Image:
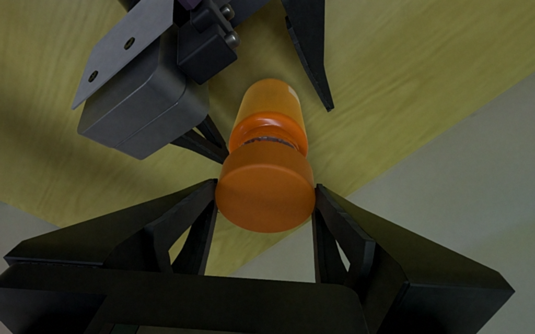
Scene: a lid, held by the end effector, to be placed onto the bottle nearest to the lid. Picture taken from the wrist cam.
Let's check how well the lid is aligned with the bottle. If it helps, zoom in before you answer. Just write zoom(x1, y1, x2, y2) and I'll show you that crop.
zoom(170, 100, 340, 270)
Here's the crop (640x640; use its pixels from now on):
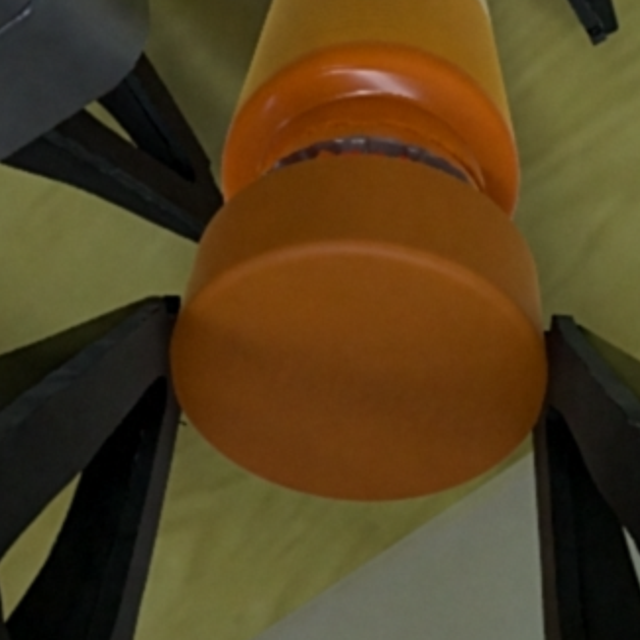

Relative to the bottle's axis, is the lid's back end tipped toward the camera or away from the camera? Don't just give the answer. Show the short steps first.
Leading end at (364, 297)
10 mm back along its center line: (360, 346)
If it were straight, that would be at (361, 341)
The difference has a component of 4.5 px away from the camera
At about 5.54 px/mm, that's 4.5 / 5.54 = 0.8 mm
Its back end leans asin(0.8 / 10) = 5° that way, so its leading end points toward the camera
Answer: Away

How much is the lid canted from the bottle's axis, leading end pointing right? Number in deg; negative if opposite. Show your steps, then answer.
Leading end at (364, 297)
10 mm back along its center line: (360, 346)
If it were straight, that would be at (361, 341)
The difference has a component of 1.3 px left
At about 7.26 px/mm, that's 1.3 / 7.26 = 0.2 mm
Its back end leans asin(0.2 / 10) = 1° that way, so its leading end points right
Answer: 1

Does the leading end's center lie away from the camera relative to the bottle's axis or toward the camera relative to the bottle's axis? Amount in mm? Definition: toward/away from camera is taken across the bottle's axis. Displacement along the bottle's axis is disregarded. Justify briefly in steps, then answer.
Leading end at (364, 297), bottle at (364, 254)
Gap along the axis ≈ 10.5 mm
Pushed straight on, it lands at (367, 255)
Its miss has a component of 0.9 px away from the camera
Scale that way ≈ 5.26 px/mm
Offset = 0.9 / 5.26 = 0.2 mm
Answer: Away, 0.2 mm

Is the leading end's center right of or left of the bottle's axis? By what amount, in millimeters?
Right, 0.4 mm

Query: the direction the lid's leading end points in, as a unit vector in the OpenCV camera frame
[0.06, -0.64, 0.77]

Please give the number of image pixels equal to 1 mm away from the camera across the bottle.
5.3

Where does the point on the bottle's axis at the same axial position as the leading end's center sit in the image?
(361, 296)
